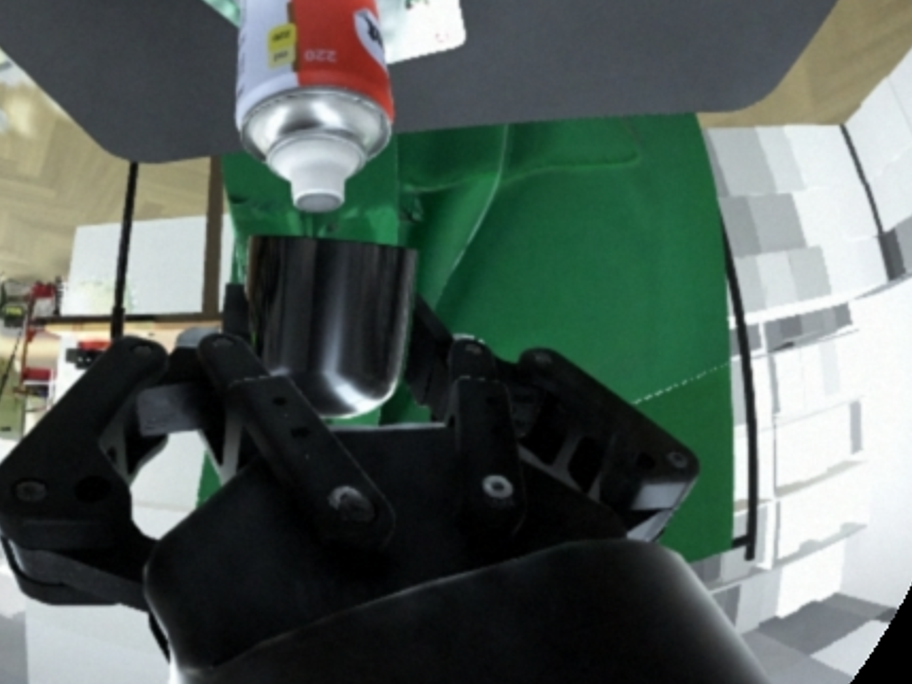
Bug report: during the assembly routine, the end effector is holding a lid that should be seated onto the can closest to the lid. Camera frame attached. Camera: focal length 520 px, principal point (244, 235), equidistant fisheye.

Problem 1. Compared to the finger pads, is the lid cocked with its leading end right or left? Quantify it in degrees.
2° right
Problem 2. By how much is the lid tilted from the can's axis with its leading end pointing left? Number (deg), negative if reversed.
-7
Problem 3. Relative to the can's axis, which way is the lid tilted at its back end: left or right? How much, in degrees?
7° left
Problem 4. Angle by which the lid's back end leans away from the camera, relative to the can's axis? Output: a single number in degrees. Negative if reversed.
17
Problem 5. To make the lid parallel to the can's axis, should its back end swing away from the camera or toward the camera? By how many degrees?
17° toward
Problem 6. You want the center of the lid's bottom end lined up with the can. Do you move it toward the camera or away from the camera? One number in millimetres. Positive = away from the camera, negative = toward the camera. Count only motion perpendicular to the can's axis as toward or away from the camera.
-6.9
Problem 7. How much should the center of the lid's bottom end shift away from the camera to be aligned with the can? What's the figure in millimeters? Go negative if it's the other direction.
-6.9
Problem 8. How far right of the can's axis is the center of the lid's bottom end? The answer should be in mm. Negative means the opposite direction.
4.4
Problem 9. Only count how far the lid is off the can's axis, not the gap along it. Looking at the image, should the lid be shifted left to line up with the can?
Yes
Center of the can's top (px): (318, 203)
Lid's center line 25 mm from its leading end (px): (326, 324)
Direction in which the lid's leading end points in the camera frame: [0.10, -0.99, 0.05]
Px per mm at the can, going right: 3.2
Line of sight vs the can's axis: 65°
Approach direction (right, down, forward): [0.02, -0.93, 0.36]
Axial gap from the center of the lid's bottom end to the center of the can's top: 10.9 mm
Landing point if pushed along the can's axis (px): (332, 212)
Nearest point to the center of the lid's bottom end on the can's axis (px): (319, 236)
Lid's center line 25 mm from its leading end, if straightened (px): (336, 323)
